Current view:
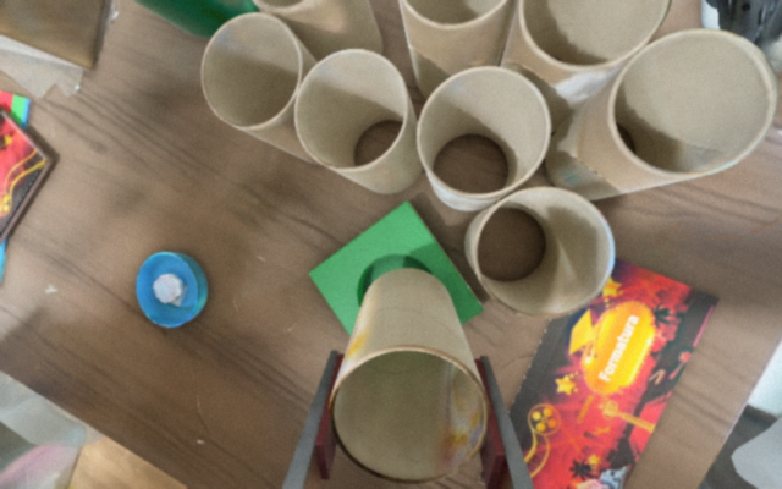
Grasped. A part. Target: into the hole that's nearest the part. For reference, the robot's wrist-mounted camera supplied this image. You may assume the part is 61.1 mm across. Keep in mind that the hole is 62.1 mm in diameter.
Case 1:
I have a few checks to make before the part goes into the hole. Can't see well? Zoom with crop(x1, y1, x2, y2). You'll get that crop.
crop(290, 200, 560, 470)
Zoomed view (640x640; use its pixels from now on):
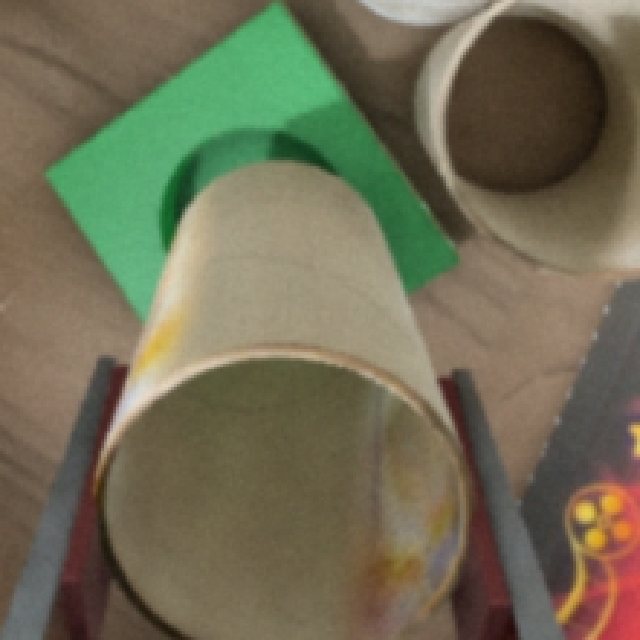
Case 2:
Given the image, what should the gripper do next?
Tilt the part's back end 8 degrees left and 10 degrees toward the top of the picture, pivoting on its leading end. Move the part 11 mm left and 6 mm toward the top of the picture. Then slide it straight in.
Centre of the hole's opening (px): (254, 225)
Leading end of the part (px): (278, 263)
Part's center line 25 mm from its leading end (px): (279, 305)
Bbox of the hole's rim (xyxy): [160, 127, 352, 322]
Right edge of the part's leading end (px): (386, 262)
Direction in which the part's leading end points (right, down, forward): [0.05, -0.22, 0.98]
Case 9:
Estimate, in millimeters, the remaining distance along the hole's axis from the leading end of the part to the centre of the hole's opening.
Unclear from this far: about 5 to 30 mm. A closer look would help.
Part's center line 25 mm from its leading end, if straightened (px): (265, 288)
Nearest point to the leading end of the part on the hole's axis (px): (241, 239)
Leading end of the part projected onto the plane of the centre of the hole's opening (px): (288, 246)
